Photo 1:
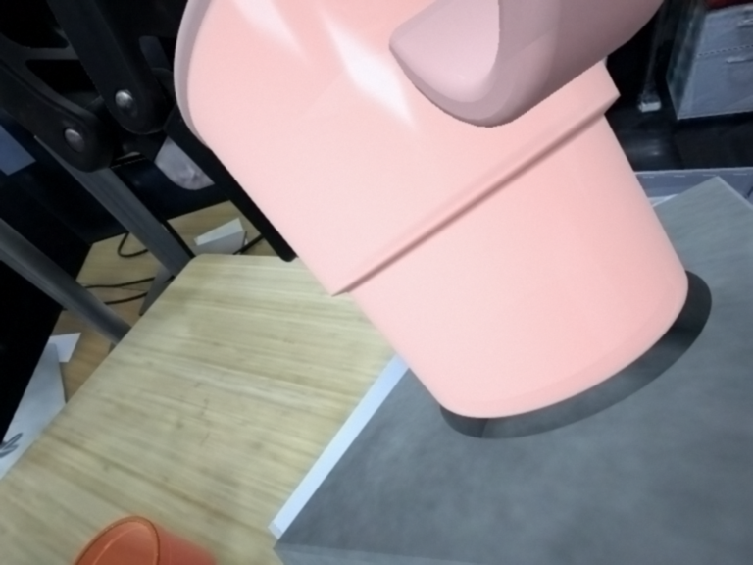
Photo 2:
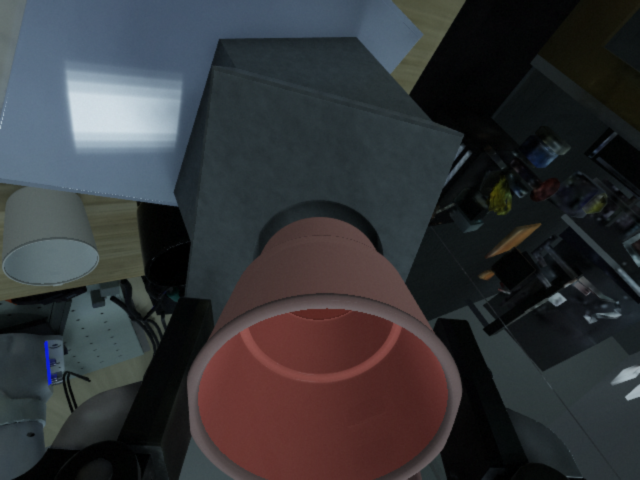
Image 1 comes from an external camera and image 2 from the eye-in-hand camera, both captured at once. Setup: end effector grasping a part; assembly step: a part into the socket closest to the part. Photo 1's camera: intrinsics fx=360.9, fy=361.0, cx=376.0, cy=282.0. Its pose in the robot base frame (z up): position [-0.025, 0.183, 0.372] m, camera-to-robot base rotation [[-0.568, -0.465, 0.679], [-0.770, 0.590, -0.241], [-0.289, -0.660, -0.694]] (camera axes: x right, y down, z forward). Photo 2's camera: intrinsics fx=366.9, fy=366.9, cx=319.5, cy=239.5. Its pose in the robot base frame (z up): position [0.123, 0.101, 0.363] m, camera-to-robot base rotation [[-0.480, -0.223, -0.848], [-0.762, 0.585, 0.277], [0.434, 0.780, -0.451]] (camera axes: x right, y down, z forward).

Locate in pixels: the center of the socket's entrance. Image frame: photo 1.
(548, 341)
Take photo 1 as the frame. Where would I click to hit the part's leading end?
(543, 335)
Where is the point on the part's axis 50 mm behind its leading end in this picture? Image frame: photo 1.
(391, 113)
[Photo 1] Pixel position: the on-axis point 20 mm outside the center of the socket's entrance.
(490, 258)
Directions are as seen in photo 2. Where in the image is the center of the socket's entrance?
(318, 262)
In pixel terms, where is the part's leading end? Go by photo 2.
(319, 271)
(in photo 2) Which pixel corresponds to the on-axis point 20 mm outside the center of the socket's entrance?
(318, 289)
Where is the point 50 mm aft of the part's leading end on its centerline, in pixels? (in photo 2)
(322, 364)
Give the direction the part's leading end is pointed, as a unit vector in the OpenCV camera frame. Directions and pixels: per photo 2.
[-0.02, -0.41, 0.91]
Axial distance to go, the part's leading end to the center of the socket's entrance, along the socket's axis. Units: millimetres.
2.8 mm
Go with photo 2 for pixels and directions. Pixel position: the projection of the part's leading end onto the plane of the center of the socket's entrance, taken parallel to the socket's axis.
(319, 268)
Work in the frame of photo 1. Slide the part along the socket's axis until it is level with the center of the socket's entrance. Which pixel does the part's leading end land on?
(551, 347)
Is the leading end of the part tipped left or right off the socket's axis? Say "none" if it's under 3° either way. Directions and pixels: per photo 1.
none
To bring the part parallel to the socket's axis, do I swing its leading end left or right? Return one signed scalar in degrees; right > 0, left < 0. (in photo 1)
0.5
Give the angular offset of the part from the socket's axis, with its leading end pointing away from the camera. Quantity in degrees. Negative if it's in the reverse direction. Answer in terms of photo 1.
0.2
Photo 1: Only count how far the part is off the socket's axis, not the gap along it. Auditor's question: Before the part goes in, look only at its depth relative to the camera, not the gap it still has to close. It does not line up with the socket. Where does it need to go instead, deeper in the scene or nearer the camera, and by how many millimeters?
Deeper in the scene, 2.7 mm
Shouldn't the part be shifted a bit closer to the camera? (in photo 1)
No
